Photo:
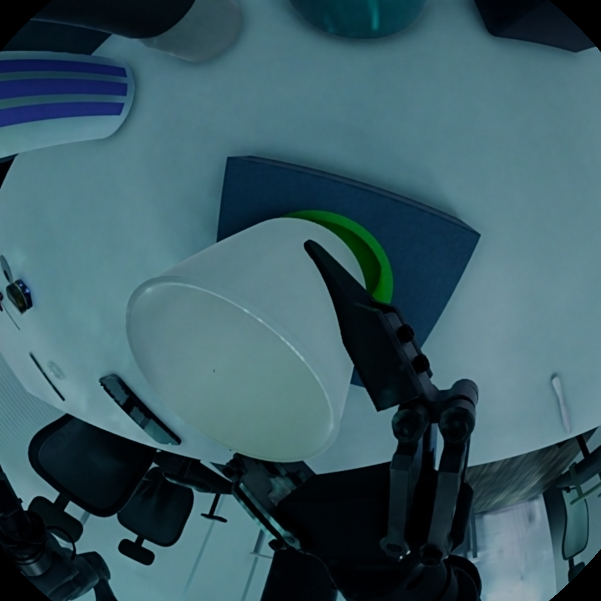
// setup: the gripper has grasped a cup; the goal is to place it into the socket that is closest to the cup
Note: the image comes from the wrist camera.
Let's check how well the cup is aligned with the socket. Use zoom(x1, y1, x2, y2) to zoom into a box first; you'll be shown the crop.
zoom(80, 140, 450, 510)
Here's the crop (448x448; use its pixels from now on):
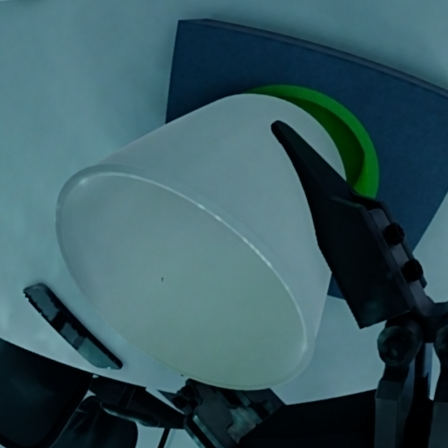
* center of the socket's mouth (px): (283, 178)
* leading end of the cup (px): (260, 177)
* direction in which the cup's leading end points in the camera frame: [0.32, -0.48, 0.82]
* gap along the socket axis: 11.5 mm
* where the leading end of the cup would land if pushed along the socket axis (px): (265, 166)

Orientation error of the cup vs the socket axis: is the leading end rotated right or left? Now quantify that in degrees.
right, 7 deg

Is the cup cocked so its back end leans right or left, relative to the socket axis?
left

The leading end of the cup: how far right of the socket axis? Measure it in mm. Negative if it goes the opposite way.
-10.1

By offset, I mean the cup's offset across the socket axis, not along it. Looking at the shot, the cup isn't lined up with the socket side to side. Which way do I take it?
Right

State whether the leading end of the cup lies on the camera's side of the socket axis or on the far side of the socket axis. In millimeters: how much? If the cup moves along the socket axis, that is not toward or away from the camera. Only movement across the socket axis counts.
camera's side, 2.4 mm
